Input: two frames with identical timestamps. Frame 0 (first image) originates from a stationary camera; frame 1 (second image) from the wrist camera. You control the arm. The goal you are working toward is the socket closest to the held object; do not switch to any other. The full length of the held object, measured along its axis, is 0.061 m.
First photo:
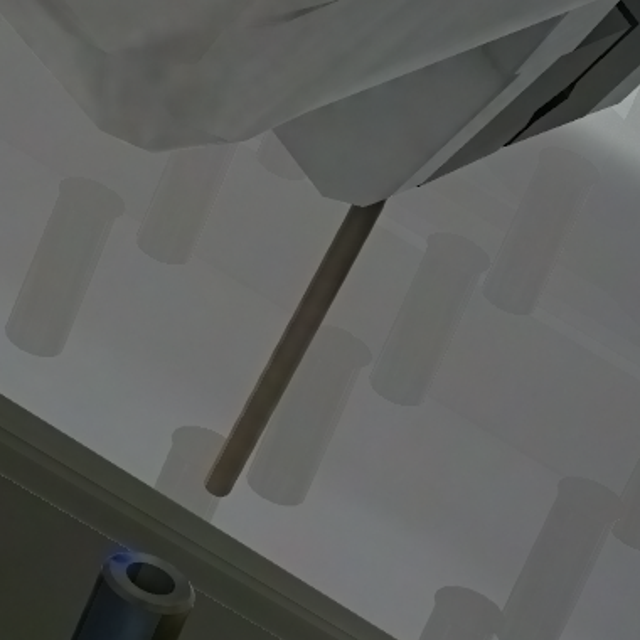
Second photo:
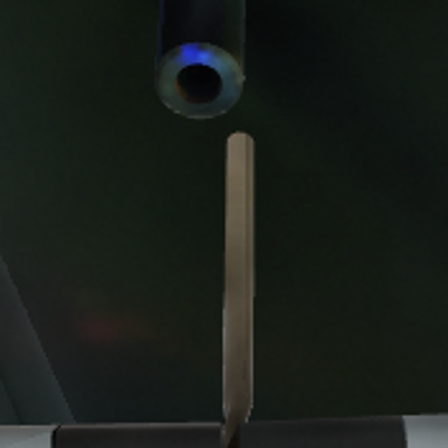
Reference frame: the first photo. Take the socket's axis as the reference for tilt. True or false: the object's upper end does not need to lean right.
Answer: true

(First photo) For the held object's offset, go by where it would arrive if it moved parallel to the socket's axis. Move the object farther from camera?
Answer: No

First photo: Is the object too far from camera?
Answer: Yes

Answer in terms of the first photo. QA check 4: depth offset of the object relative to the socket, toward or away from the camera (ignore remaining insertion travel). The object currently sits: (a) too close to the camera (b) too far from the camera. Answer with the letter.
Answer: b

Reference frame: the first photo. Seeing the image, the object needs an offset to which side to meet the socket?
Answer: The left

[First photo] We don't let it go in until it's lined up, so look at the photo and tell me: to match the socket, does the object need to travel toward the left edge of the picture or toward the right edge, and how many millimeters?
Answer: Toward the left edge, 1.7 mm

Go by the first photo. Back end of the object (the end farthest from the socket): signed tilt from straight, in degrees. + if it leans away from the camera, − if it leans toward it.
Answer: -2°

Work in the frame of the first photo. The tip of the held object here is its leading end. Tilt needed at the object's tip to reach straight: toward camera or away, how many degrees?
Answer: Toward, 2°
